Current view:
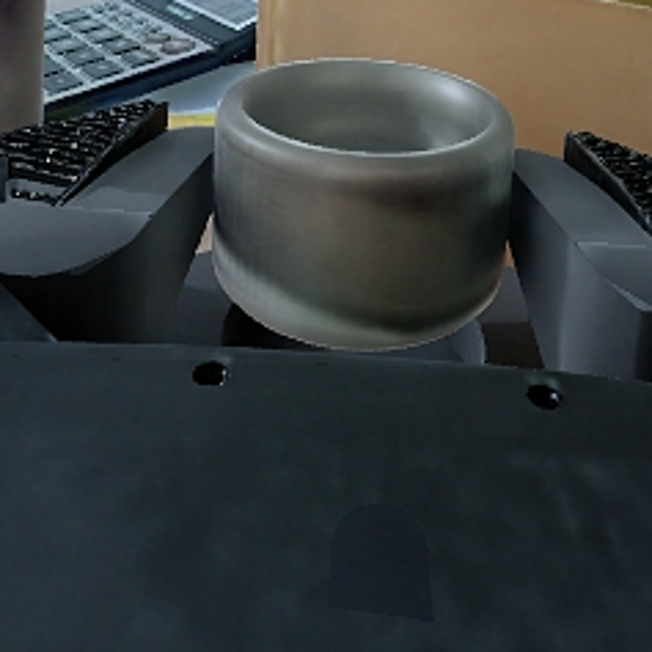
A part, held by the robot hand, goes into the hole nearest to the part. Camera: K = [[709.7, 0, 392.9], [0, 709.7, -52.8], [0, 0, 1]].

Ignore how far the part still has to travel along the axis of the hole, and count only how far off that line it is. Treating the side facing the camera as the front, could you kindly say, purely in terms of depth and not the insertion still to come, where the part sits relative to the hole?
In front of it
